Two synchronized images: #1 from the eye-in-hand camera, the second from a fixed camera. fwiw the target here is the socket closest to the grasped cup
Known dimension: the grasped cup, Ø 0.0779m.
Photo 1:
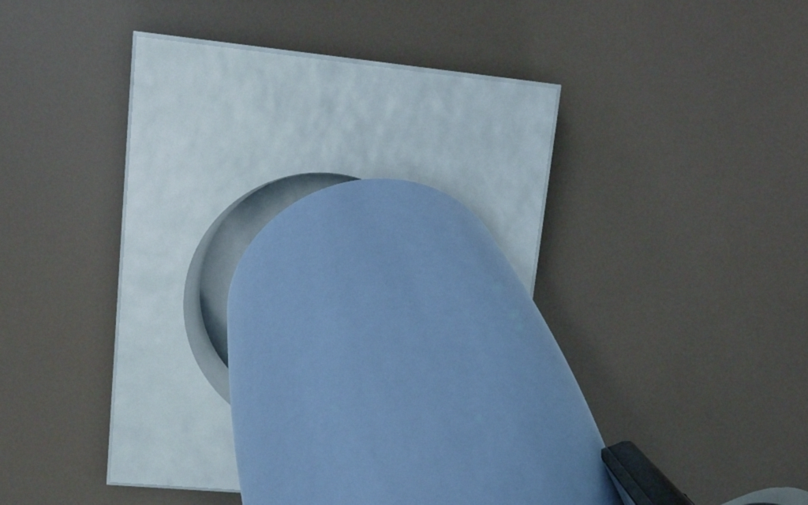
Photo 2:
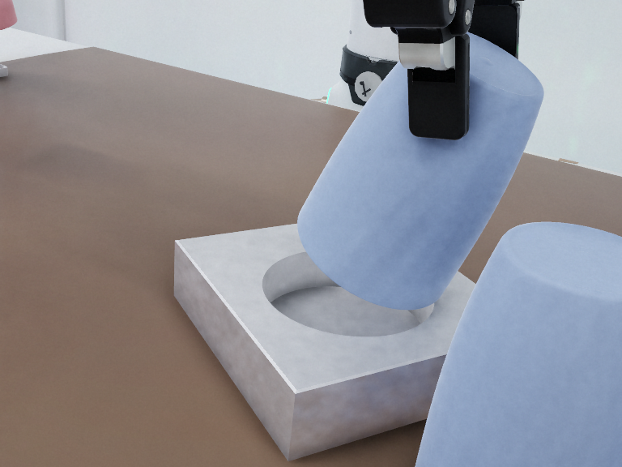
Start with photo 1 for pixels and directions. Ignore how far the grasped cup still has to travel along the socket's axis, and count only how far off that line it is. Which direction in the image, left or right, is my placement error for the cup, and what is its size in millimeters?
Right, 15 mm
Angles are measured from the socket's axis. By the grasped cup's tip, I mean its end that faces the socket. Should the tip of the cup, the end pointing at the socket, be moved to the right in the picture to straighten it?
Yes
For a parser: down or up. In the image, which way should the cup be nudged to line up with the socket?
down
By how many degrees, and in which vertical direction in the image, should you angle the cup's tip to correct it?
20° down
